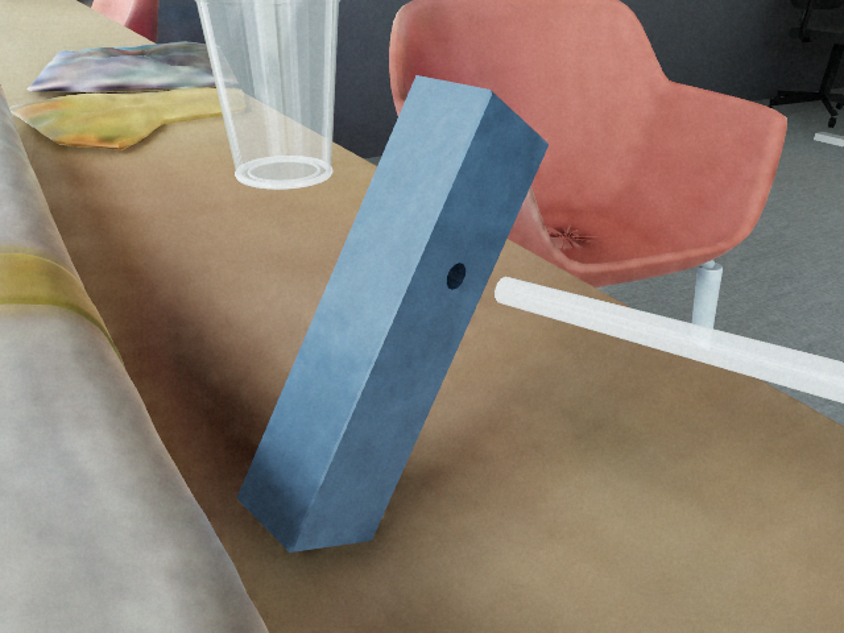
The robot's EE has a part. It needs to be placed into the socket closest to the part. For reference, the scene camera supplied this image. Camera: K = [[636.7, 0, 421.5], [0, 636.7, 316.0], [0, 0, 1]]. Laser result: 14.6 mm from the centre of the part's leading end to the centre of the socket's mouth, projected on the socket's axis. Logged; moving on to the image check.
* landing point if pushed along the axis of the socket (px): [454, 268]
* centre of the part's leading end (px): [503, 290]
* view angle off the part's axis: 53 deg
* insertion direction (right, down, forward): [-0.70, -0.37, 0.61]
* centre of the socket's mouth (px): [456, 276]

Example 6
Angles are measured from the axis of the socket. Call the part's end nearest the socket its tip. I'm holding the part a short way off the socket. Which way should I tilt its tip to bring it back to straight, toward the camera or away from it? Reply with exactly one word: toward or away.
toward

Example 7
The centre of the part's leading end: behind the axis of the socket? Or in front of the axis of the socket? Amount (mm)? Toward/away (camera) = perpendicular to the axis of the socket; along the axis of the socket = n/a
in front, 1.9 mm

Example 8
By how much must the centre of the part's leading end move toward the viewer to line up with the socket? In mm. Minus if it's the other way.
-1.9

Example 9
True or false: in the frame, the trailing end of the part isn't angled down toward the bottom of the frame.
True

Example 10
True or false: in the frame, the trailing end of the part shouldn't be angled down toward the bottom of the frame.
False
